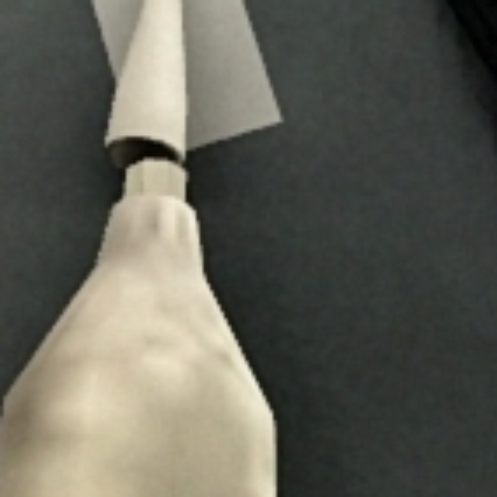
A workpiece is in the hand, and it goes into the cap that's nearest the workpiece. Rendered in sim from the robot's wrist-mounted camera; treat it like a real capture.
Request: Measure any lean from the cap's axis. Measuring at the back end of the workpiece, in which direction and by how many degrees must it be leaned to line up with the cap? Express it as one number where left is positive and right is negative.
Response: +2.0°
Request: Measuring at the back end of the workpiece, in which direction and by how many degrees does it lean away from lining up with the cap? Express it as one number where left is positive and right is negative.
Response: -2.0°
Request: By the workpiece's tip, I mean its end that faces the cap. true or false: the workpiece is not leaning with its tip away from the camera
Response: false
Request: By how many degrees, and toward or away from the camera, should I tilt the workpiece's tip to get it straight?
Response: 8.4 degrees, toward the camera.
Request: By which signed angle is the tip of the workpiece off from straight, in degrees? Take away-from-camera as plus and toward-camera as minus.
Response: +8.4°
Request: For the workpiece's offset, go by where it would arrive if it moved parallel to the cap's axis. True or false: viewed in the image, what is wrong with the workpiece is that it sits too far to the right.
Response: True
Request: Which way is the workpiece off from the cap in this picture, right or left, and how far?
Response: Right, 2.9 mm
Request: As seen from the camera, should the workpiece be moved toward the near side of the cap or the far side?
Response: far
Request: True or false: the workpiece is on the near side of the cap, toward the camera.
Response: True
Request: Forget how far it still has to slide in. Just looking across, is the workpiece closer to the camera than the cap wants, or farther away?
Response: closer
